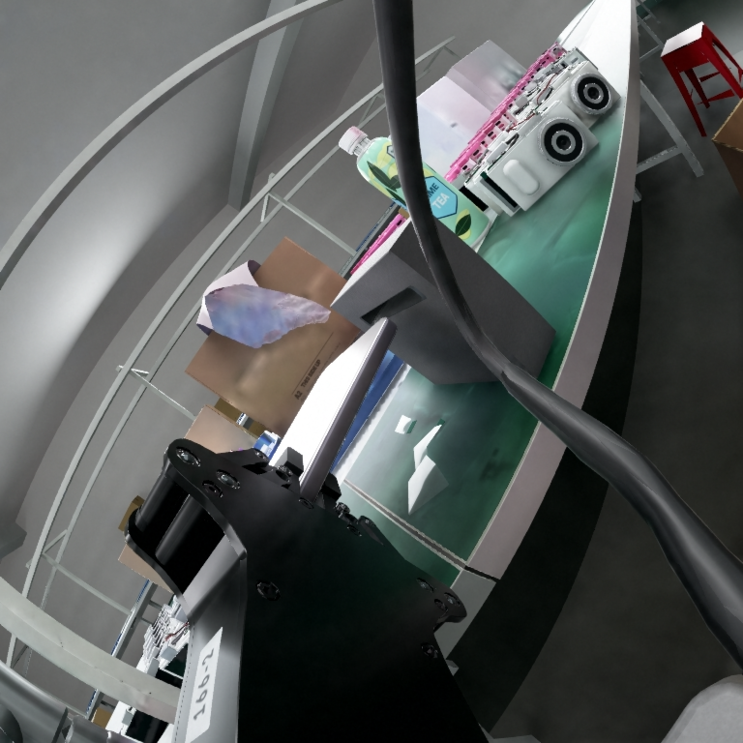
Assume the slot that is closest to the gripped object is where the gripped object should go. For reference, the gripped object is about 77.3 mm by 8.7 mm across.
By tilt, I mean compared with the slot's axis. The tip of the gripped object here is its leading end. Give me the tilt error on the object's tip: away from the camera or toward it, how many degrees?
Away from the camera, 25°

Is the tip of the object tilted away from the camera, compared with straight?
Yes

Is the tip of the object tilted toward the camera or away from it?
away

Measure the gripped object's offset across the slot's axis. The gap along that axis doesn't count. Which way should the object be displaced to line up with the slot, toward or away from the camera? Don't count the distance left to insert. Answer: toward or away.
toward

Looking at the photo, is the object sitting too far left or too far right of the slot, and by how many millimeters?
Too far left, 2.0 mm

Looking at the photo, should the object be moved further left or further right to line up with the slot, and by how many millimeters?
Further right, 2.0 mm

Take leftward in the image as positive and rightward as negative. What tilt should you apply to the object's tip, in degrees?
-3°
